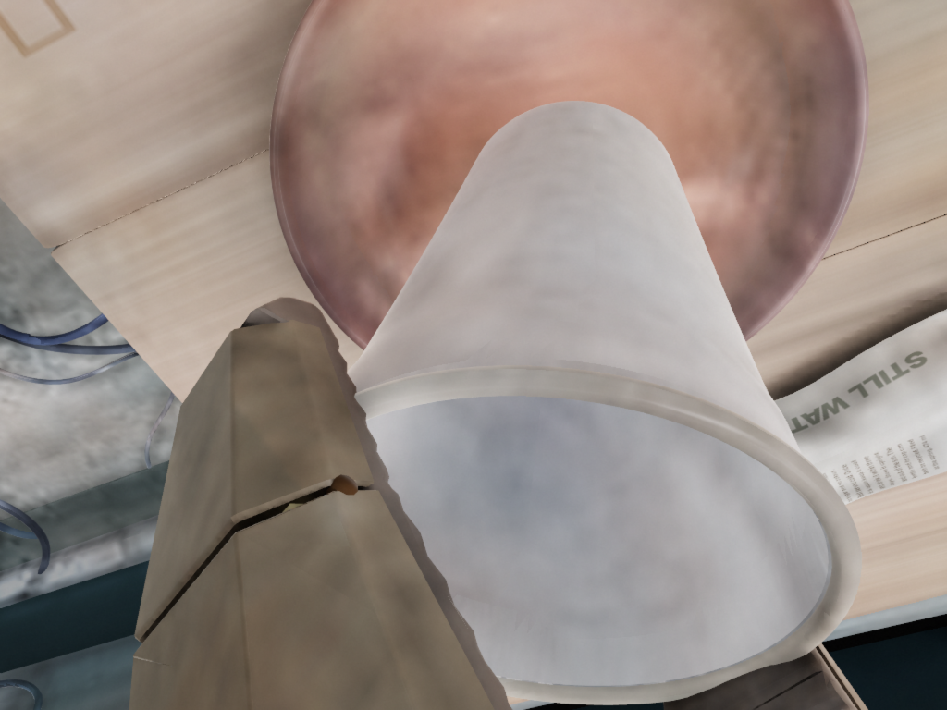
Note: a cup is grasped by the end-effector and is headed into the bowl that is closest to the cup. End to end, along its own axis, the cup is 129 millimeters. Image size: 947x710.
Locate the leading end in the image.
[571, 195]
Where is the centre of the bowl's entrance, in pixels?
[566, 194]
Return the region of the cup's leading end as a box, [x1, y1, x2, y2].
[472, 99, 675, 276]
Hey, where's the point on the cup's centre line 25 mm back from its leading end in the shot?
[567, 244]
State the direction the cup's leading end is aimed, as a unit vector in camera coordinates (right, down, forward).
[0.14, -0.69, 0.71]
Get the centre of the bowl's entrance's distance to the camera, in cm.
27.7 cm
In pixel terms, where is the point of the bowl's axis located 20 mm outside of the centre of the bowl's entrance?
[574, 220]
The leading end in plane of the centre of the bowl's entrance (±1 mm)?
No
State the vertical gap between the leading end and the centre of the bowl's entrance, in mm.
38.8
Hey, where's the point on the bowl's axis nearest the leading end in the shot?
[582, 248]
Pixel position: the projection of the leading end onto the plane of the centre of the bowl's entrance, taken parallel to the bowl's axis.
[557, 145]
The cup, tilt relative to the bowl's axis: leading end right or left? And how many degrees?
11° right
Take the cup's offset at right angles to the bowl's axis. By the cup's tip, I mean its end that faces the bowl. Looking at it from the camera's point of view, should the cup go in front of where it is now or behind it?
behind
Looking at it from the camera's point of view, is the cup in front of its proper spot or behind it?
front
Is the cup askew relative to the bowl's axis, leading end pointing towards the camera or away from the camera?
Towards
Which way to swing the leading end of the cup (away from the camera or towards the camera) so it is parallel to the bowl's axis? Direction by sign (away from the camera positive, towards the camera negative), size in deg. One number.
+4
